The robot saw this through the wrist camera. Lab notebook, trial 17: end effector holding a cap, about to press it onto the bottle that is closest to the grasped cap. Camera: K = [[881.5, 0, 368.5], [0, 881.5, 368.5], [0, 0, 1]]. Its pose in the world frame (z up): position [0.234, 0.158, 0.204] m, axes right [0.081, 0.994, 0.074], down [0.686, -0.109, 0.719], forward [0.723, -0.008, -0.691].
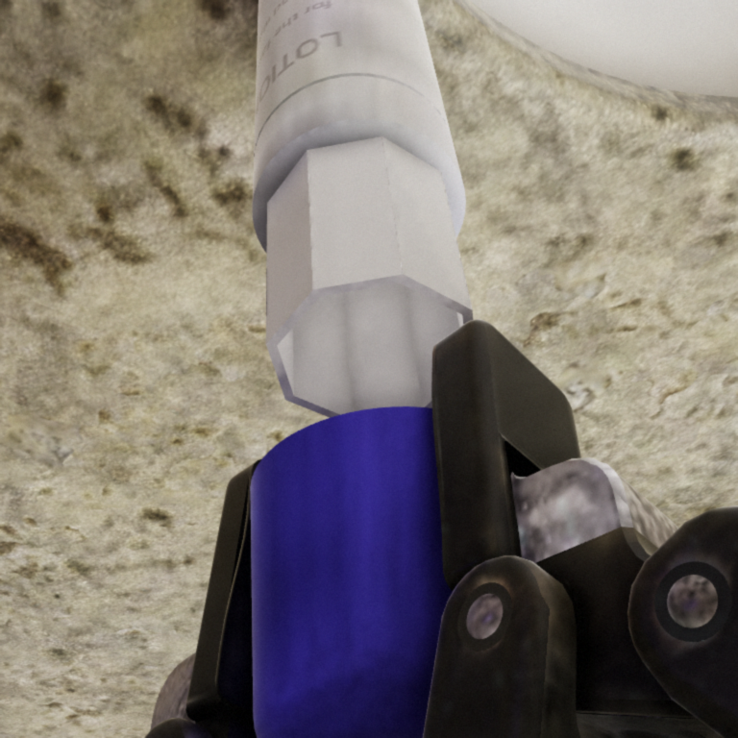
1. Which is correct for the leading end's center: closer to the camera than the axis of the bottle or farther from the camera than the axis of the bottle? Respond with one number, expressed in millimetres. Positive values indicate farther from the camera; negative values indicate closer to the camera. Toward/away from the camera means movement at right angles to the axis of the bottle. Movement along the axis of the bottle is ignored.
9
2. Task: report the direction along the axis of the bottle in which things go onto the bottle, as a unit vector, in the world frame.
[0.00, 0.00, -1.00]
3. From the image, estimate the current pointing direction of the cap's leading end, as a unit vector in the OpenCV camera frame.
[-0.08, -0.77, 0.63]
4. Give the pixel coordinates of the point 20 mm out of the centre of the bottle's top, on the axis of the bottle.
[388, 472]
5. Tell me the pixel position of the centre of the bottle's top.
[375, 357]
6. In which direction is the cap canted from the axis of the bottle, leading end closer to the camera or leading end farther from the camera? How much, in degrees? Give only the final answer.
closer, 5 degrees
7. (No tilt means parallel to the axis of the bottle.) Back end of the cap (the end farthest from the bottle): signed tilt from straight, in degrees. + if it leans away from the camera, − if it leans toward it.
5°
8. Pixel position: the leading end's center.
[384, 486]
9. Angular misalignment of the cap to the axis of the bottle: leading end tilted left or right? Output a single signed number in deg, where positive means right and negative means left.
0
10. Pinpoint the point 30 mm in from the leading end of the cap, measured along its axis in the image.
[410, 713]
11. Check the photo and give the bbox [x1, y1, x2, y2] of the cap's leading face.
[250, 407, 517, 550]
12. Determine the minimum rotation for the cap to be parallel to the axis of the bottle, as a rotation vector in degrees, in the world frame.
[0, -5, 0]
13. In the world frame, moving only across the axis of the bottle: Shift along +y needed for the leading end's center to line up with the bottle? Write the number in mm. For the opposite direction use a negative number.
1
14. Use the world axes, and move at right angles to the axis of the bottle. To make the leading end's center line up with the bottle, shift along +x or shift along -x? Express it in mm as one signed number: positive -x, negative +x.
9
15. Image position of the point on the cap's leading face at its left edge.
[252, 501]
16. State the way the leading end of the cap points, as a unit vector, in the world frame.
[-0.08, 0.00, -1.00]
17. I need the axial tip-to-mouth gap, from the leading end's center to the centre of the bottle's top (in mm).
16 mm
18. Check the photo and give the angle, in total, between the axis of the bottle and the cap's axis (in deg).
5 degrees
